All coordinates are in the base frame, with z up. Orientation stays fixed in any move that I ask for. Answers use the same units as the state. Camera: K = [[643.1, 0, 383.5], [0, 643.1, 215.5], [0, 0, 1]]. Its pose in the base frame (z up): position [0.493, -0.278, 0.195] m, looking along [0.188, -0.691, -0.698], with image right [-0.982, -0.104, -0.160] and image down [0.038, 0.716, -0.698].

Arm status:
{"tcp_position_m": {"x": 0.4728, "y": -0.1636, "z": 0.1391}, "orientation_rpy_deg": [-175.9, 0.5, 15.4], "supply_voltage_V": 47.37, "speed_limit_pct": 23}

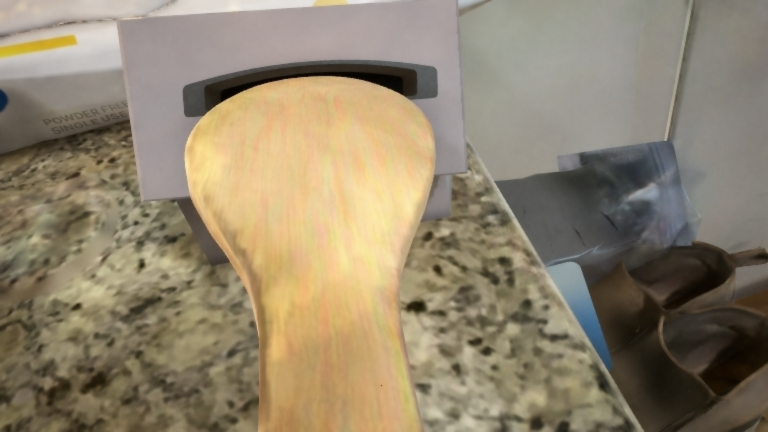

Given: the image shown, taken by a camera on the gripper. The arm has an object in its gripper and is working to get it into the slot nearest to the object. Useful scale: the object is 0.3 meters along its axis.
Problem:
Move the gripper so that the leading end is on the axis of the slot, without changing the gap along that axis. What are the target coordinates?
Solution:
{"x": 0.4710, "y": -0.1638, "z": 0.1385}
